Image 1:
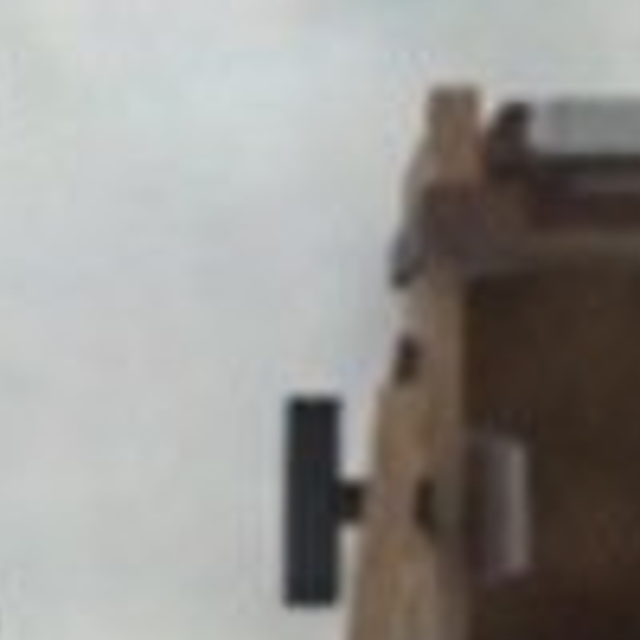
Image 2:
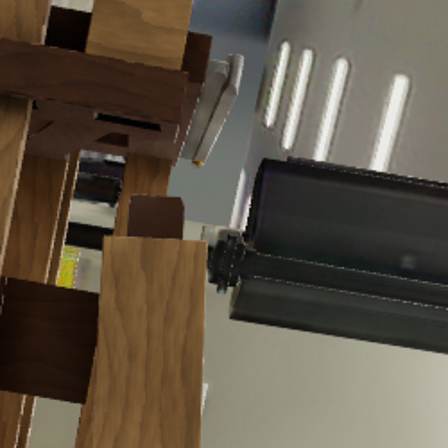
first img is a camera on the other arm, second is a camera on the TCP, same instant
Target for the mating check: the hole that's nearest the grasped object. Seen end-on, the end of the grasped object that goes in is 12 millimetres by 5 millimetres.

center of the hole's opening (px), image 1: [454, 250]
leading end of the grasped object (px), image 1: [409, 339]
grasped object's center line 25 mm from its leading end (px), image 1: [392, 469]
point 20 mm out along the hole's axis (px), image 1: [455, 352]
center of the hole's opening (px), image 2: [128, 122]
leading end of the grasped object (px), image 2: [156, 197]
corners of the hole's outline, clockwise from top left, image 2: [96, 113], [159, 125], [158, 131], [97, 119]
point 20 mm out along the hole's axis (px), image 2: [112, 207]
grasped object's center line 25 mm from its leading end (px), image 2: [151, 310]
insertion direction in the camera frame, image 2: [0.17, -0.98, 0.05]
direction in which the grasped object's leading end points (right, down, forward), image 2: [0.04, -0.98, 0.19]
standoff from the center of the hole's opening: 17.5 mm
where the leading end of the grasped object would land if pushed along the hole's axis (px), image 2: [170, 119]
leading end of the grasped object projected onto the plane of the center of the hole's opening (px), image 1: [407, 247]
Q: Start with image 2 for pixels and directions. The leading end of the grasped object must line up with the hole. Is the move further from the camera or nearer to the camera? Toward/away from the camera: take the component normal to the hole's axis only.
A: further
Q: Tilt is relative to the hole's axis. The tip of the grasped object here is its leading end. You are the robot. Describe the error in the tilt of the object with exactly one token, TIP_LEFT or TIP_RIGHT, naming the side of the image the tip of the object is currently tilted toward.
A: TIP_LEFT
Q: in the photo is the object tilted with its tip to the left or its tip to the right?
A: left
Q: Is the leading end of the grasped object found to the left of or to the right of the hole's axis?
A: right
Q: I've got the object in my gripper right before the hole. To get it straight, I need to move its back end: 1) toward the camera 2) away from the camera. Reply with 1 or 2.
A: 2
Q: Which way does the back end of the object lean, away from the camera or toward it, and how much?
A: Toward the camera, 8 degrees.
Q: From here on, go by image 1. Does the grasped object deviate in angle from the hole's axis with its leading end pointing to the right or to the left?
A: right
